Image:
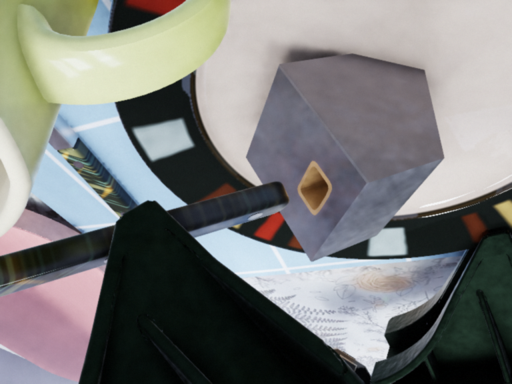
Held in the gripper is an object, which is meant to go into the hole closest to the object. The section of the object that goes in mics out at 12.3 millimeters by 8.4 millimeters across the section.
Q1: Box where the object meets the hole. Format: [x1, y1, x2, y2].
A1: [180, 120, 350, 290]
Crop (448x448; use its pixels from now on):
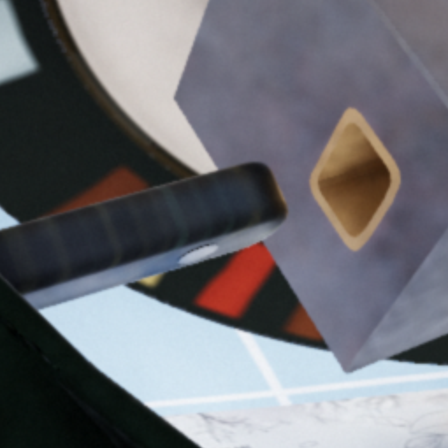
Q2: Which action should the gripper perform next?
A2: Tilt the object's tail end 3° nearer to the camera, pivoting on its leading end. Twist it 13° anticlockwise, as seen from its tail end. Shift the object 1 mm toward the bottom of the picture and 5 mm nearer to the camera. Then push it straight in.
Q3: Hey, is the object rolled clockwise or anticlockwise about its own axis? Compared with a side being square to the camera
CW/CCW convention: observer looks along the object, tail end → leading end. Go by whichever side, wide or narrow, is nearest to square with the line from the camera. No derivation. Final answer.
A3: anticlockwise
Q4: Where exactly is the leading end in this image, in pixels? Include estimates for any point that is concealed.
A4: (274, 197)
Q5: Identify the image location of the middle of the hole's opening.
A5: (353, 181)
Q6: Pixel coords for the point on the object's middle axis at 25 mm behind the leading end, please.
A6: (97, 248)
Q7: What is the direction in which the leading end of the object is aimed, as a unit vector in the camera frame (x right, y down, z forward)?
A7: [0.88, -0.24, 0.41]
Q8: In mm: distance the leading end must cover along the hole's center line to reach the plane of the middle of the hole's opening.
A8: 9 mm
